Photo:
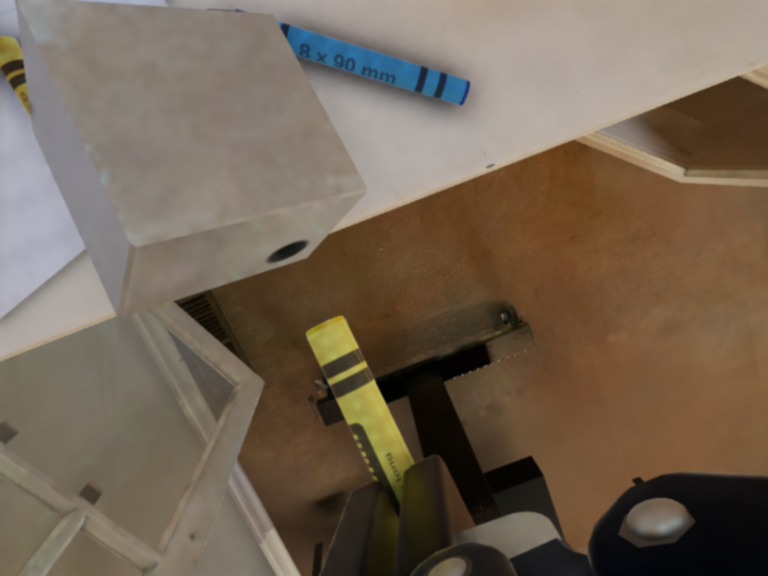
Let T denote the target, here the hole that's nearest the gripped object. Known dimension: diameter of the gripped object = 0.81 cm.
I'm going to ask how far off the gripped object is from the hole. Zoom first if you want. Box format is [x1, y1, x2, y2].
[150, 180, 530, 560]
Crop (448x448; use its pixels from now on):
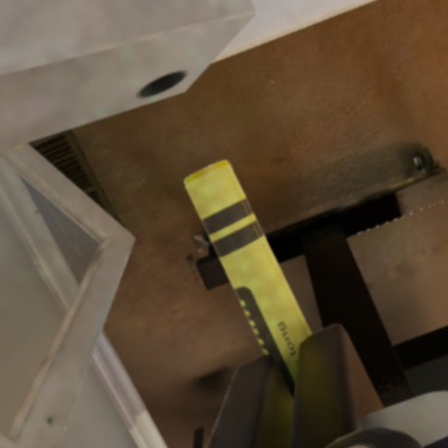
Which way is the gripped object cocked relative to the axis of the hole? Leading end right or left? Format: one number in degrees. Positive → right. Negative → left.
1.5
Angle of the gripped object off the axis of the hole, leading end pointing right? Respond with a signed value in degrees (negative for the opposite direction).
1.5
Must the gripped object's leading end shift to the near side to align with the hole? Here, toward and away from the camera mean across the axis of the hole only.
No
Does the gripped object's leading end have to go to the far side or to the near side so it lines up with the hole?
Far side
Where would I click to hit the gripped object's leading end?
[205, 169]
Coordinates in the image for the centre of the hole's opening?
[162, 84]
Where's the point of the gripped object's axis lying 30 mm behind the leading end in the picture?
[285, 338]
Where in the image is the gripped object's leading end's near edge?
[204, 167]
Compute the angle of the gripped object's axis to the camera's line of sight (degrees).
85.2°
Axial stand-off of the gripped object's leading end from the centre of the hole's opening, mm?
19.0 mm
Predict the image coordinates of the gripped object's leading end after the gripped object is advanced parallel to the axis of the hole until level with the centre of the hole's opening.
[154, 69]
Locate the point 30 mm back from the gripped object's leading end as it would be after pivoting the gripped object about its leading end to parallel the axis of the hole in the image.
[290, 337]
